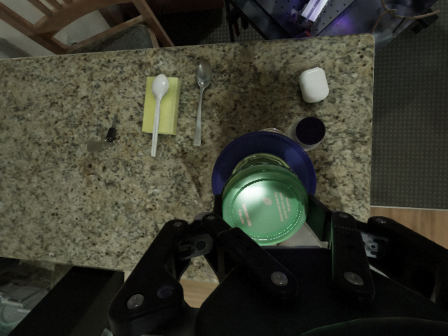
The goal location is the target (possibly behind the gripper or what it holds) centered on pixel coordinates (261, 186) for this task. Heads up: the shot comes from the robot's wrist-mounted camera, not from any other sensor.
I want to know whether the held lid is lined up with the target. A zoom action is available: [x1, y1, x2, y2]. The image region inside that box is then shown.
[190, 100, 350, 260]
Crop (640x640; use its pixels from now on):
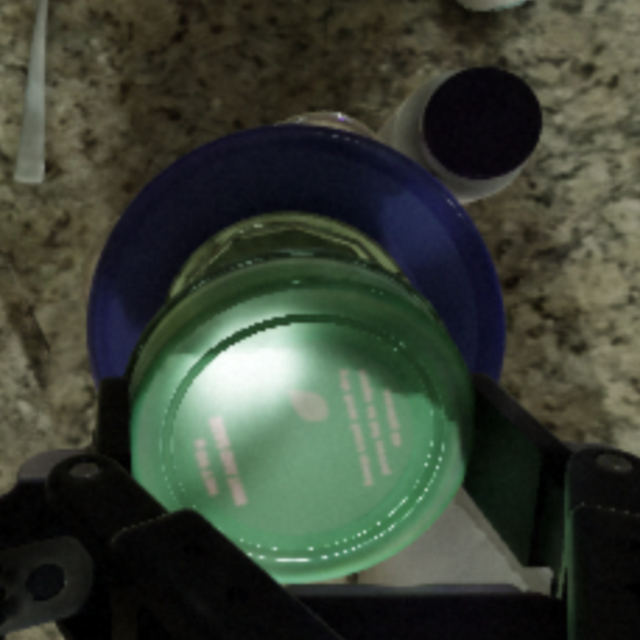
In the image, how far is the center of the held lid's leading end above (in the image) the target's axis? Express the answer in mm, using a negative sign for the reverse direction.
-11
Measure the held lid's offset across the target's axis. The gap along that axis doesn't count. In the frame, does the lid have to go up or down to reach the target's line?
It has to go up in the frame.
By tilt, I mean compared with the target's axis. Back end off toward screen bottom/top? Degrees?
Toward screen bottom, 19.4°
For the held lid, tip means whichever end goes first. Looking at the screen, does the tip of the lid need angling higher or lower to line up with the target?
Lower
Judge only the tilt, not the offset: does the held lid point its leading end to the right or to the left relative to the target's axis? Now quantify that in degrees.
8.2° left
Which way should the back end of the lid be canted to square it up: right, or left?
It should be canted left.
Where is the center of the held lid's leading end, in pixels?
(288, 407)
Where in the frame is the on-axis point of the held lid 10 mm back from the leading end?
(297, 432)
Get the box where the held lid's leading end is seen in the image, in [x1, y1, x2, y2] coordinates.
[119, 246, 458, 546]
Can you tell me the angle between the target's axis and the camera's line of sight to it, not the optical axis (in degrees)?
6.1
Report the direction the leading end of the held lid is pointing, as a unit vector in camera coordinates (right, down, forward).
[0.00, -0.33, 0.94]
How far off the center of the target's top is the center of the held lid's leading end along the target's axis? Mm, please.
Hard to tell when looking along the axis: probably 17 to 37 mm. A side view would help.
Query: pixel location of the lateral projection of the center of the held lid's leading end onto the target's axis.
(295, 358)
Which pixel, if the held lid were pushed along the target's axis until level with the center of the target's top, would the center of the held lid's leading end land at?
(282, 385)
